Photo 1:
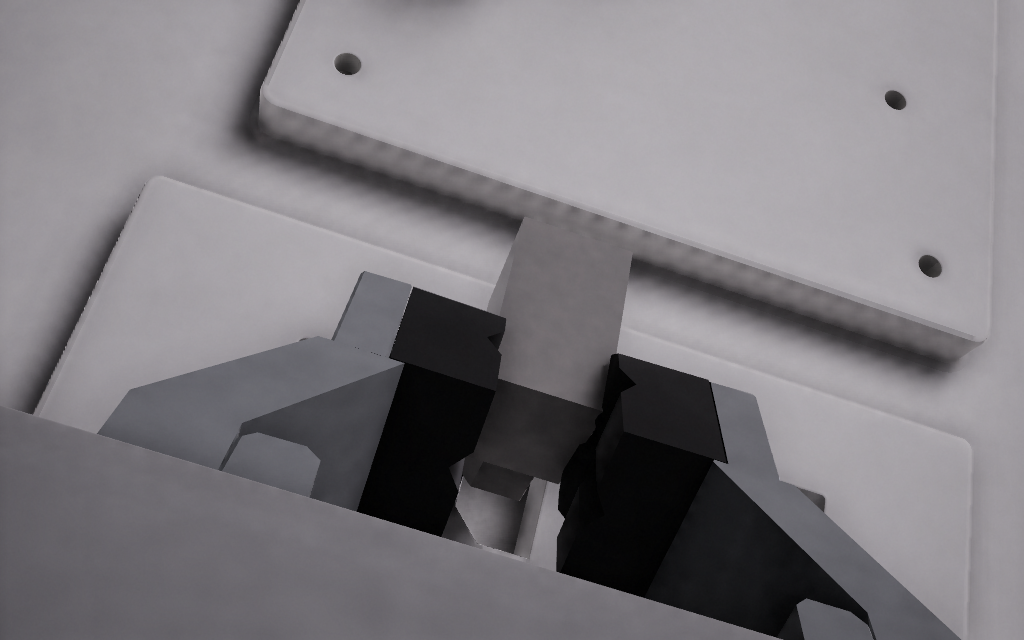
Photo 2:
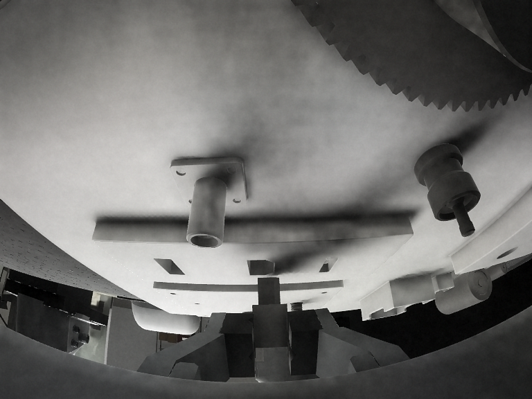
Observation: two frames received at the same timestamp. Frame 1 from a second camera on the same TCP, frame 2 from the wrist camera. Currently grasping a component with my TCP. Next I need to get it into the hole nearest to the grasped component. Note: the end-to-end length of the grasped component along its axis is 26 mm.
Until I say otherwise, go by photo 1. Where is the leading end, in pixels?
(500, 431)

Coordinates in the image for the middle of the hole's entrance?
(507, 473)

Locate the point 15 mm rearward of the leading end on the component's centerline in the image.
(534, 365)

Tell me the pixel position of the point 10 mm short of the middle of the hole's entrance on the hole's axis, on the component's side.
(527, 446)

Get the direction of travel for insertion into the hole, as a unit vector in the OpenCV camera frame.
[-0.23, 0.42, 0.88]

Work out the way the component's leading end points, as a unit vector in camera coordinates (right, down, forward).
[-0.26, 0.56, 0.79]

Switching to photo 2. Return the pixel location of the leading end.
(268, 279)

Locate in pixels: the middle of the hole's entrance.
(261, 268)

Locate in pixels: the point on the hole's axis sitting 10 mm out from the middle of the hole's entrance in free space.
(261, 293)

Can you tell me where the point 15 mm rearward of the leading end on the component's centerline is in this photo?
(269, 316)

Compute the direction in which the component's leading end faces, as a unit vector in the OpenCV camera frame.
[-0.03, -0.91, 0.42]

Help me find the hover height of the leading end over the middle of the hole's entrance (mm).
3.8

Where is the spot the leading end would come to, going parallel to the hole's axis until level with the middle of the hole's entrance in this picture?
(268, 271)

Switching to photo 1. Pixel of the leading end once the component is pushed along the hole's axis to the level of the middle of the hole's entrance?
(493, 441)

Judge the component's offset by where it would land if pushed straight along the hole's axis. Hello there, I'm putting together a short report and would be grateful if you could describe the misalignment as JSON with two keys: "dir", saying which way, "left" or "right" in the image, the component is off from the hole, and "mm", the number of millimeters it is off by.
{"dir": "left", "mm": 1.8}

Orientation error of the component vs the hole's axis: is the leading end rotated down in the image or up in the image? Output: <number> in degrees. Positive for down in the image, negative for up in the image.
9

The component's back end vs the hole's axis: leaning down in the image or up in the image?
Up

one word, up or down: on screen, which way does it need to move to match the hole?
down

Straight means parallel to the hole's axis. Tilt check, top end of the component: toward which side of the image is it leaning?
Right

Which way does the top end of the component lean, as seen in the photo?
Right
